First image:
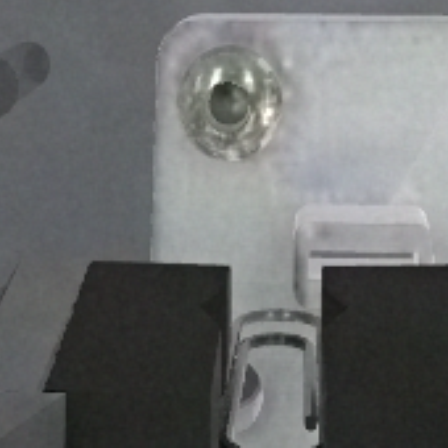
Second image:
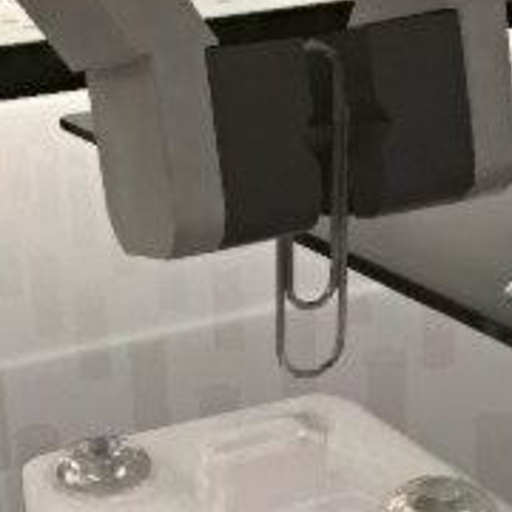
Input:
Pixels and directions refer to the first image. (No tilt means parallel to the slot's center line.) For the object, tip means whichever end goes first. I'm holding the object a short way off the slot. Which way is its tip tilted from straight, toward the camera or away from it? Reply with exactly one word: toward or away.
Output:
away

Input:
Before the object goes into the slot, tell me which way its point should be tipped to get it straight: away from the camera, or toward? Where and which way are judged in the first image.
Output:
Toward

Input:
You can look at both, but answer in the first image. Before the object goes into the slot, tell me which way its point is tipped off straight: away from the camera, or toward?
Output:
Away

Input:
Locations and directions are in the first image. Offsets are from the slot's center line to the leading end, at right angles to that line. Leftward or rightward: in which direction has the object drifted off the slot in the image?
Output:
Leftward

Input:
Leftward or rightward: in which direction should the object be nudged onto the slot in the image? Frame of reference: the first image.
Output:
Rightward

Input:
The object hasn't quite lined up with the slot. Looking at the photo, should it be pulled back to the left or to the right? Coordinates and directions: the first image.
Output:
It should be pulled back to the right.

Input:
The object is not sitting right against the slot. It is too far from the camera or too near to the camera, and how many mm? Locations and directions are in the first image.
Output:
Too far from the camera, by 2.5 mm.
